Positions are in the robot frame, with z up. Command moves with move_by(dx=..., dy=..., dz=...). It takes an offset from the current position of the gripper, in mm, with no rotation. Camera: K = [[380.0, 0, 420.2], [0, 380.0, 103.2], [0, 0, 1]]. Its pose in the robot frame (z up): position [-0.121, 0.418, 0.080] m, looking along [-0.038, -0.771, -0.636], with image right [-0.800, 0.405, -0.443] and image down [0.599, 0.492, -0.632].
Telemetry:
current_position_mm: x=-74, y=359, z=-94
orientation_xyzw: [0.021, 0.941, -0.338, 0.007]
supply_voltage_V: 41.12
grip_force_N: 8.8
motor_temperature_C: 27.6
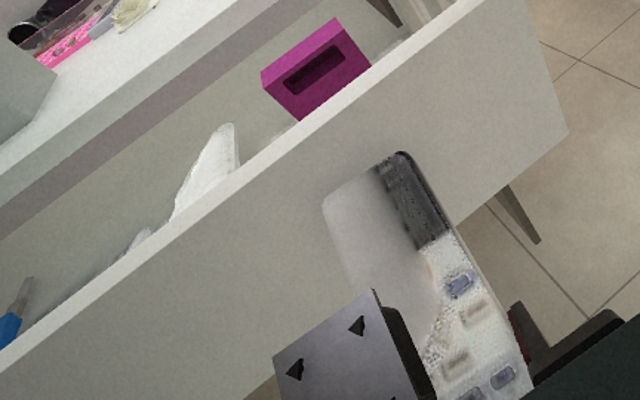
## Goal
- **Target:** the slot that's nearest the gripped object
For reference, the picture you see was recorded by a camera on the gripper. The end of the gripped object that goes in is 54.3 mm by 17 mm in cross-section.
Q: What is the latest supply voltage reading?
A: 41.12 V
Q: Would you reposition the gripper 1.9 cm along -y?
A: move_by(dx=0, dy=-19, dz=0)
